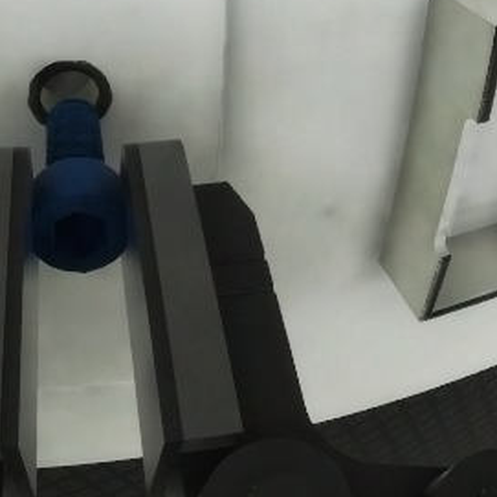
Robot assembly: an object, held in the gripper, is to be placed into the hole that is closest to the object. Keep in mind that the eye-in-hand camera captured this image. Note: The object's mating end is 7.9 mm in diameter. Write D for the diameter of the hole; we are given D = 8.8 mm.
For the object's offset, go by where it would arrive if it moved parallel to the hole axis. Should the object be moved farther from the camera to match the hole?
No
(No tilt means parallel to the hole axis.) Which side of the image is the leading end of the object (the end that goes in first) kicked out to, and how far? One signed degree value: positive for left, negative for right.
-4°
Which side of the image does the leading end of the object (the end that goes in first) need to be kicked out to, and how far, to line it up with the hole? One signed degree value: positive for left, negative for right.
4°
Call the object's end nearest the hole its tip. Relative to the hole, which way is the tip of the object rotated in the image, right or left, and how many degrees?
Right, 4 degrees
